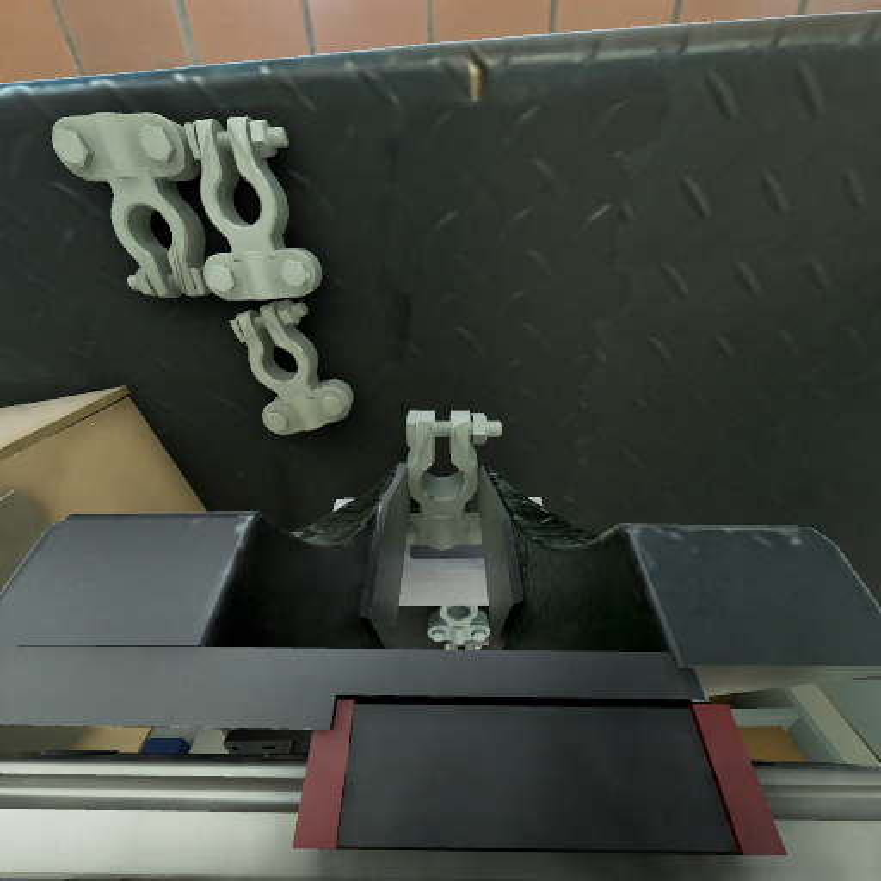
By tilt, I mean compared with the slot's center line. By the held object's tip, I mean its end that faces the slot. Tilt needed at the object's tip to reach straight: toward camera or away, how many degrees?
Away, 13°

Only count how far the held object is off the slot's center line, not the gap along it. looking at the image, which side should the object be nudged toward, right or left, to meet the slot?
right
